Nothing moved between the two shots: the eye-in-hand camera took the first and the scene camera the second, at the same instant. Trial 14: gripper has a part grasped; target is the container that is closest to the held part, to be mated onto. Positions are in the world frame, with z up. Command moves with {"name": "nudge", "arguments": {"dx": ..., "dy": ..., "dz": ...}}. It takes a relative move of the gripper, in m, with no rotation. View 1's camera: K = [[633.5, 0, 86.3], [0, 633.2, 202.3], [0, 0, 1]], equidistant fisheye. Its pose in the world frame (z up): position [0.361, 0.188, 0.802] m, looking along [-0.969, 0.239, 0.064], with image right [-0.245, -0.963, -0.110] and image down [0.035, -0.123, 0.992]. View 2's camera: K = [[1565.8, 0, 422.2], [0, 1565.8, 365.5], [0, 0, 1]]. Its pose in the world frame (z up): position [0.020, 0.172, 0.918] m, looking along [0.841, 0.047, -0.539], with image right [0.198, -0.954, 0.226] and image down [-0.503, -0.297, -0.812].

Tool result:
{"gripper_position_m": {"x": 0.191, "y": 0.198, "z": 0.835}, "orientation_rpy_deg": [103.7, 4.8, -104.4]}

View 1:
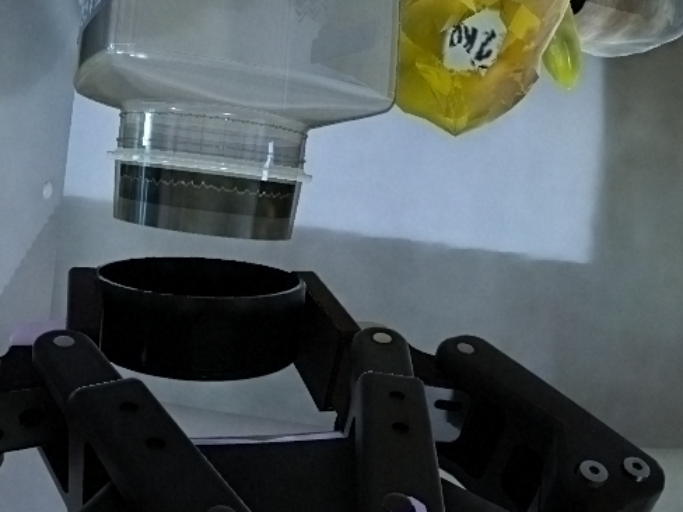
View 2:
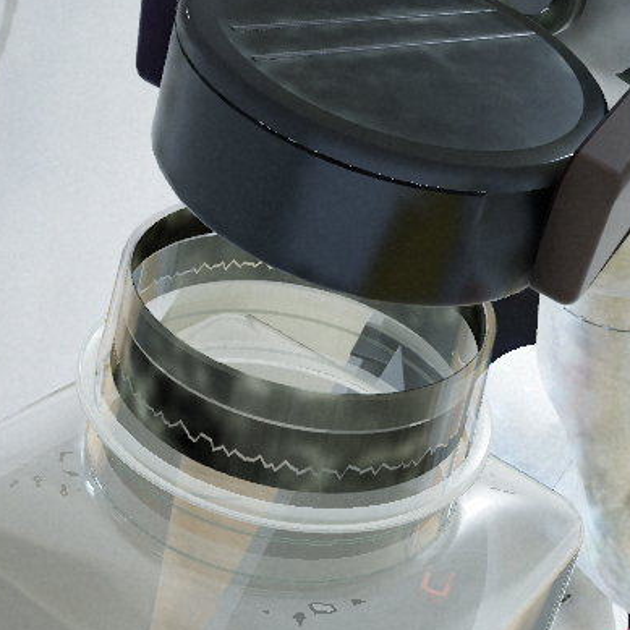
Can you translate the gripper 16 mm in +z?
{"name": "nudge", "arguments": {"dx": 0.000, "dy": 0.000, "dz": 0.016}}
